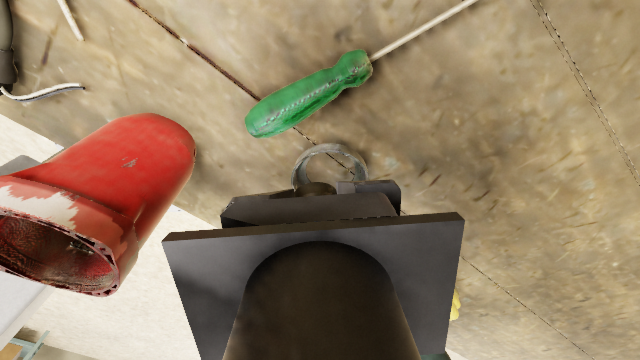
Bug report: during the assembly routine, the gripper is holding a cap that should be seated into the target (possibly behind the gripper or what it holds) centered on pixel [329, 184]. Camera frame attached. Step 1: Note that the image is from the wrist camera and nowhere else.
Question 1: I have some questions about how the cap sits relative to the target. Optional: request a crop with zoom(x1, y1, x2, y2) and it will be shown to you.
zoom(210, 40, 410, 240)
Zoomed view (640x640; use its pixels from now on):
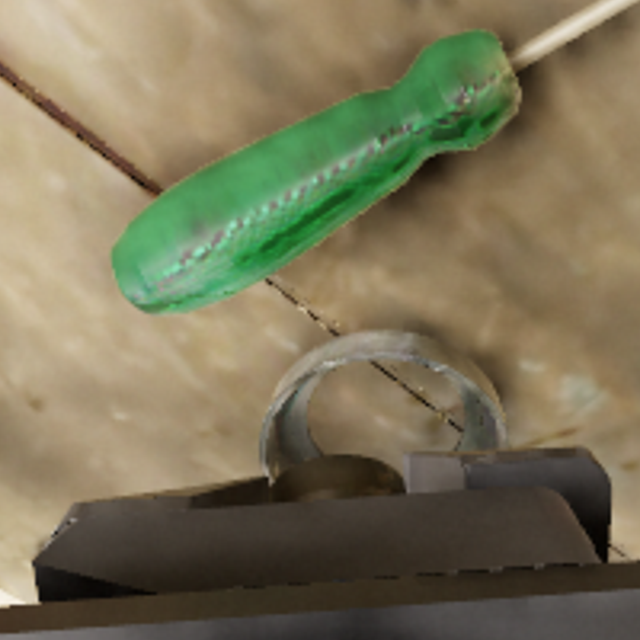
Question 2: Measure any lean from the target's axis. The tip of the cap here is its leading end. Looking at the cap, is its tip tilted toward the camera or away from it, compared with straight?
toward
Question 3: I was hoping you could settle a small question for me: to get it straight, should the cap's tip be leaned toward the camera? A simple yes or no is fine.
No
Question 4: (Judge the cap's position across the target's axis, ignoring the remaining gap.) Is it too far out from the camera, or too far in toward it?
Too far in toward the camera, 4.1 mm.
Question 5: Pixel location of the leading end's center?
[337, 491]
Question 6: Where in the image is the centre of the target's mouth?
[383, 461]
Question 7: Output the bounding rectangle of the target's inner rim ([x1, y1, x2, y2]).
[266, 360, 502, 545]
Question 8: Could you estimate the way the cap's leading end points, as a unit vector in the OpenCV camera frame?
[-0.06, -0.82, 0.57]
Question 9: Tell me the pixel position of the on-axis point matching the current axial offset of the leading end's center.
[382, 508]
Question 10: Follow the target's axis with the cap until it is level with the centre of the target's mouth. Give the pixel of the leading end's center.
[342, 444]
